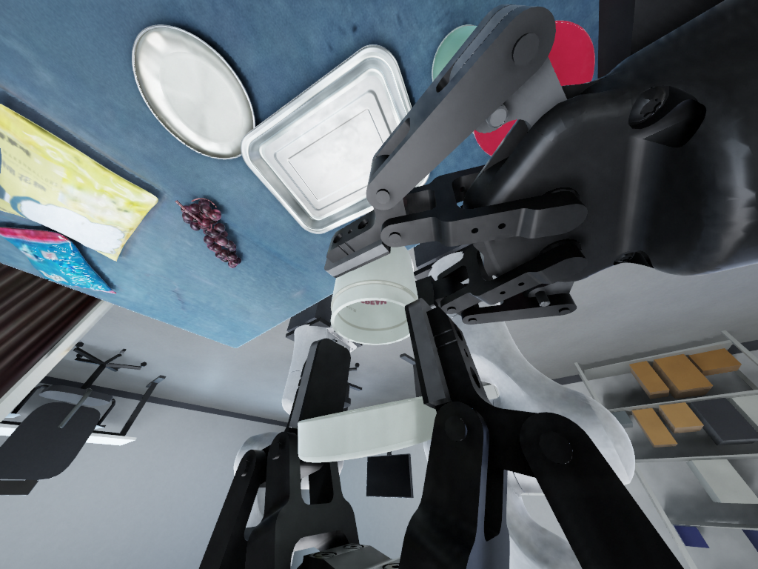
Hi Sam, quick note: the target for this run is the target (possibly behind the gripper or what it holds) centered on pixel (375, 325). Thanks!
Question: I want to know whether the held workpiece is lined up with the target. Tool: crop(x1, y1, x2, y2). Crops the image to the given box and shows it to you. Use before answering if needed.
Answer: crop(210, 240, 470, 500)
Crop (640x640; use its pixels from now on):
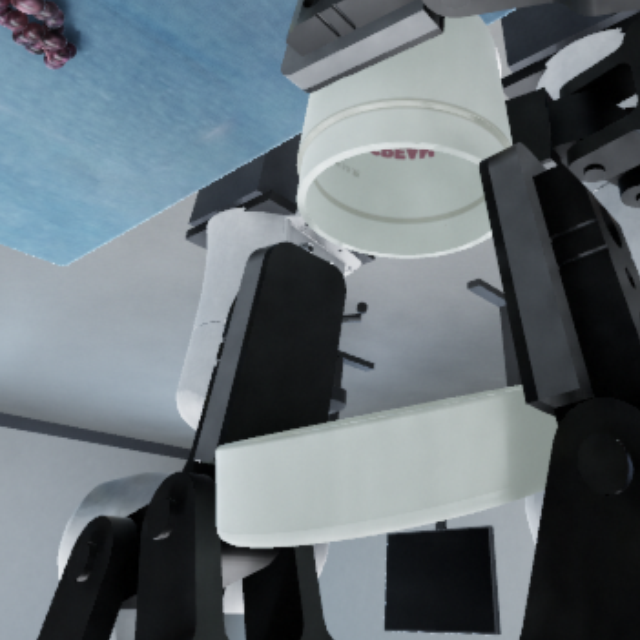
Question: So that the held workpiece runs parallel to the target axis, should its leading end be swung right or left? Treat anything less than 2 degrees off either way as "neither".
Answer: right
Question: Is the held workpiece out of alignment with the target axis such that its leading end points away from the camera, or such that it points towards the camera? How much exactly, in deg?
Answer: 14 degrees towards
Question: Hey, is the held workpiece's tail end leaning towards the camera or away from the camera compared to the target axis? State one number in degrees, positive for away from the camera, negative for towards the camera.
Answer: 14
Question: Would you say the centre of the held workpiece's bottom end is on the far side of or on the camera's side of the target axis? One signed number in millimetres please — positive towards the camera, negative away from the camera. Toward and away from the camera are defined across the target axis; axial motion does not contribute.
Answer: 8.1
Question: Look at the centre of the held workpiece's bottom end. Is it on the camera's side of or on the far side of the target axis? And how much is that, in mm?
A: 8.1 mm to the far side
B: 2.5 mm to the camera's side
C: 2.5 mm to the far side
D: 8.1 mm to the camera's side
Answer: D
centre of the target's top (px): (405, 209)
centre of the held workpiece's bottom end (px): (402, 409)
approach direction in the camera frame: [0.00, -0.75, 0.66]
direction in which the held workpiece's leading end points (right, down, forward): [-0.17, -0.88, 0.45]
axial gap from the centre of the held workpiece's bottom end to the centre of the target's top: 39.8 mm
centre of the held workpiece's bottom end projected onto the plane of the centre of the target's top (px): (406, 188)
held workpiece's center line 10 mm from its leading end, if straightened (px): (400, 488)
